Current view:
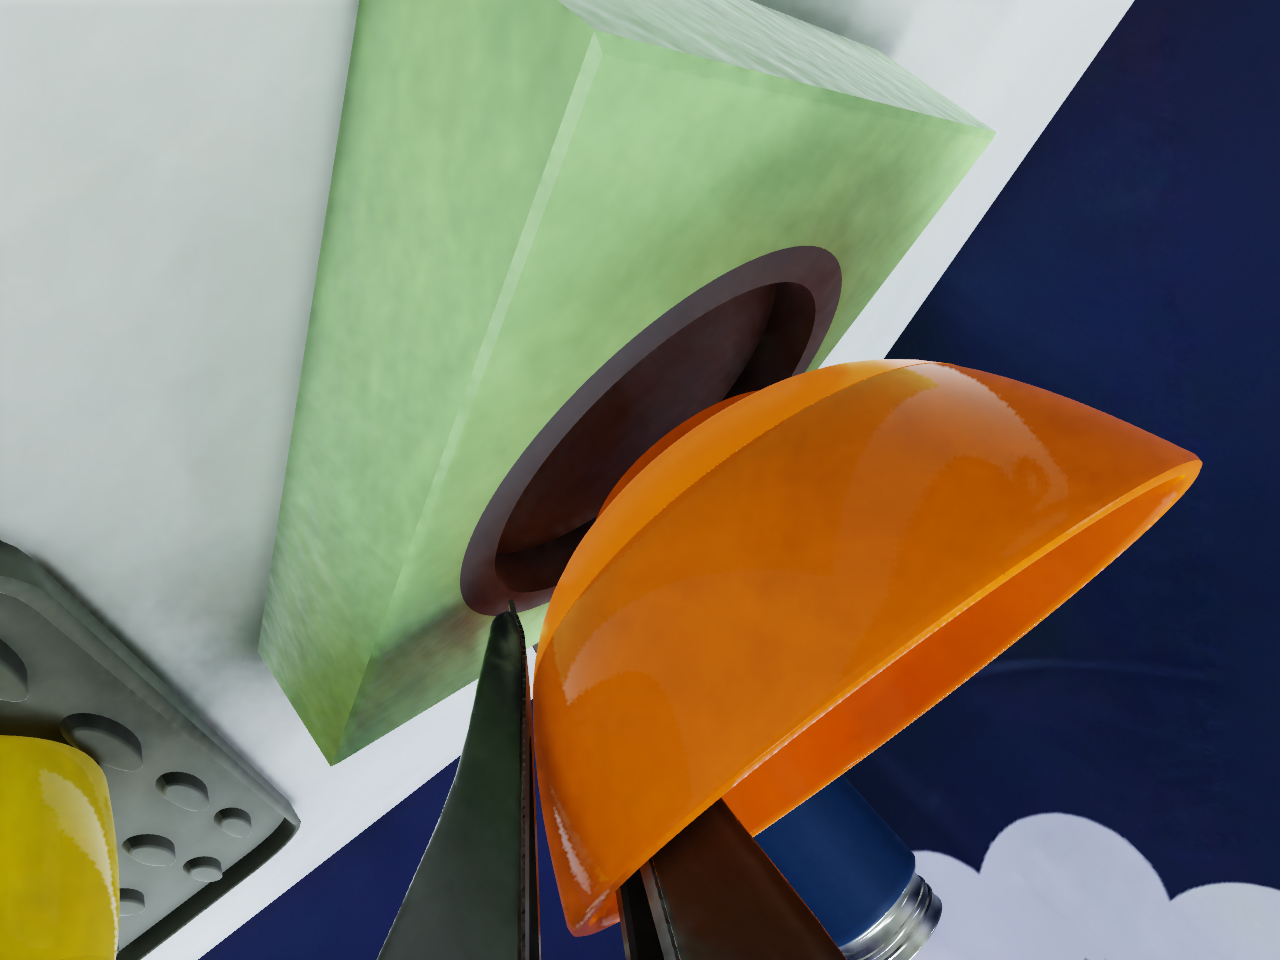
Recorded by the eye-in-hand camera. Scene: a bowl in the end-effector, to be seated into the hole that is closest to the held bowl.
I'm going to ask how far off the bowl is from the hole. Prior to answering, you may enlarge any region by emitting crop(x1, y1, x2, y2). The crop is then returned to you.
crop(290, 240, 920, 870)
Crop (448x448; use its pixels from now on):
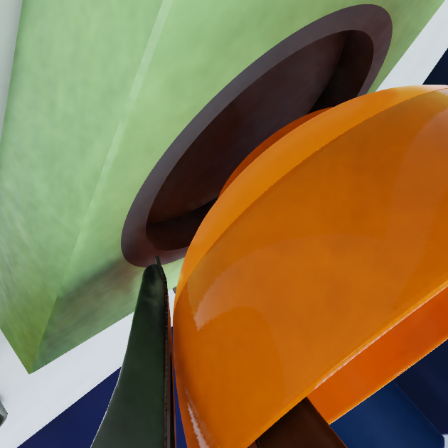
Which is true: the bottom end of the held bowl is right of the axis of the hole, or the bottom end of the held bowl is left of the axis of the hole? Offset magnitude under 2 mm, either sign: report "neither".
neither
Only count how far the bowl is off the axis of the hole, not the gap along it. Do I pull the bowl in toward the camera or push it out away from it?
Pull it in toward the camera, 4.1 mm.
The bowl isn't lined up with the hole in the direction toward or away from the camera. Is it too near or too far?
Too far
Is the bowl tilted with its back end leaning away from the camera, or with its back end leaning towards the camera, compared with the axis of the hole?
Towards
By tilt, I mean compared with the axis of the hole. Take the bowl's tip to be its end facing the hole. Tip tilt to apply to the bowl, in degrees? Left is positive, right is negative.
+5°
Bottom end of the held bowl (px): (293, 177)
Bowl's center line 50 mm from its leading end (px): (411, 325)
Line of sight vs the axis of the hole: 72 deg
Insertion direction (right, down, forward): [-0.65, -0.70, 0.30]
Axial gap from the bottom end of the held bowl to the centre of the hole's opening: 9.8 mm
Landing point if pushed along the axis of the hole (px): (270, 153)
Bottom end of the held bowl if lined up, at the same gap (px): (290, 175)
